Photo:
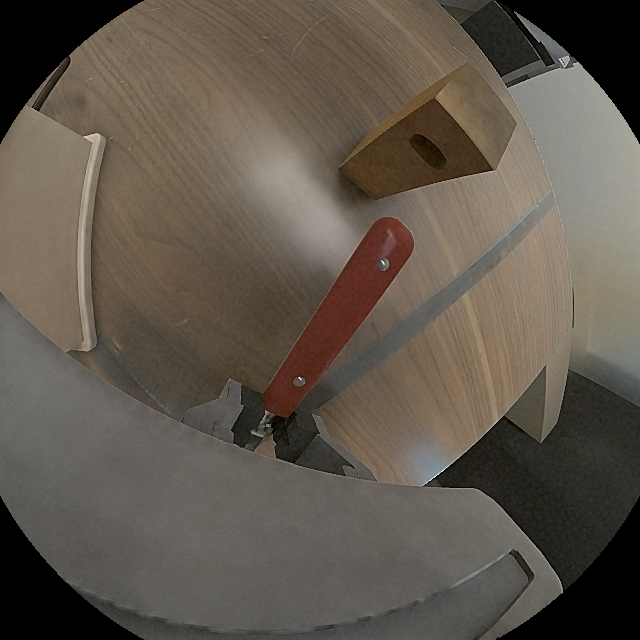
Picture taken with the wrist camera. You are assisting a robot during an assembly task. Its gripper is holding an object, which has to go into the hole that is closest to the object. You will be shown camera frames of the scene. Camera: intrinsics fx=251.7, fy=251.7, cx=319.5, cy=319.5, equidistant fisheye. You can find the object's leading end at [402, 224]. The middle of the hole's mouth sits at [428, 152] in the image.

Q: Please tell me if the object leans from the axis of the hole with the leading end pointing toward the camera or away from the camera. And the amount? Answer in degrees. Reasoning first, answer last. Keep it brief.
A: If it were straight, the object would be seen about 67° from end-on
It's seen about 71° from end-on
Its tail end leans 71 - 67 = 4° away from the camera, so its leading end points toward the camera
Final answer: toward, 4°
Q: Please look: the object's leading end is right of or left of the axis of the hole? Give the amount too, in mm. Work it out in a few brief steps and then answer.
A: Leading end at [402, 224], hole at [428, 152]
Gap along the axis ≈ 33.5 mm
Pushed straight in, it lands at [443, 164]
Its miss has a component of 18.7 px right
Scale that way ≈ 2.59 px/mm
Offset = 18.7 / 2.59 = 7.2 mm
Final answer: right, 7.2 mm
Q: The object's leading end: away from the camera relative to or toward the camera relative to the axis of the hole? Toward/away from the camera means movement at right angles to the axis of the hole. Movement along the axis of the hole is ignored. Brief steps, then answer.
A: Leading end at [402, 224], hole at [428, 152]
Gap along the axis ≈ 33.5 mm
Pushed straight in, it lands at [443, 164]
Its miss has a component of 1.8 px away from the camera
Scale that way ≈ 1.49 px/mm
Offset = 1.8 / 1.49 = 1.2 mm
Final answer: away
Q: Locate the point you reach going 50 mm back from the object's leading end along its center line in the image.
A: [322, 341]
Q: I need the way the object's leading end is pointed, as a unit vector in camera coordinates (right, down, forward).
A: [0.56, -0.82, -0.17]
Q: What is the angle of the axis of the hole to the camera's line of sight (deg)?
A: 50°
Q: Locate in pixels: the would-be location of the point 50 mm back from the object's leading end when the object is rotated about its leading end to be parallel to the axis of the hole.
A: [319, 342]
